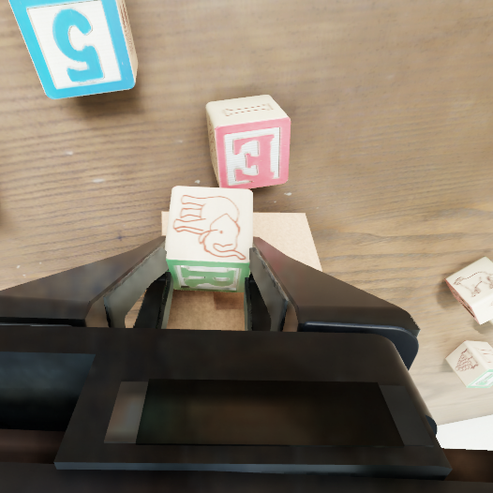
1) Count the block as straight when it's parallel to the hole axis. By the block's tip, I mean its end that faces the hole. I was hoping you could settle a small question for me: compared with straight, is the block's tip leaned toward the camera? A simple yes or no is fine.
No
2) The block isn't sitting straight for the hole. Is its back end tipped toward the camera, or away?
Toward
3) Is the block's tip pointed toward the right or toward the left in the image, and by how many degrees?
Toward the right, 5°
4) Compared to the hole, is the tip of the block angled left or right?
Right.
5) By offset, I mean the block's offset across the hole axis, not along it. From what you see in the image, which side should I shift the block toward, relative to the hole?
The right
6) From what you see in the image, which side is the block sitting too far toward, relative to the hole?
The left
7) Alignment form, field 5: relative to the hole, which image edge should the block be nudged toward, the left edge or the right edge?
Right edge
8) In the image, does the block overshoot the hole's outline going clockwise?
Yes.
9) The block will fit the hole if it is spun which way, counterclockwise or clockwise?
counterclockwise
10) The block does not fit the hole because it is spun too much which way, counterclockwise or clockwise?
clockwise
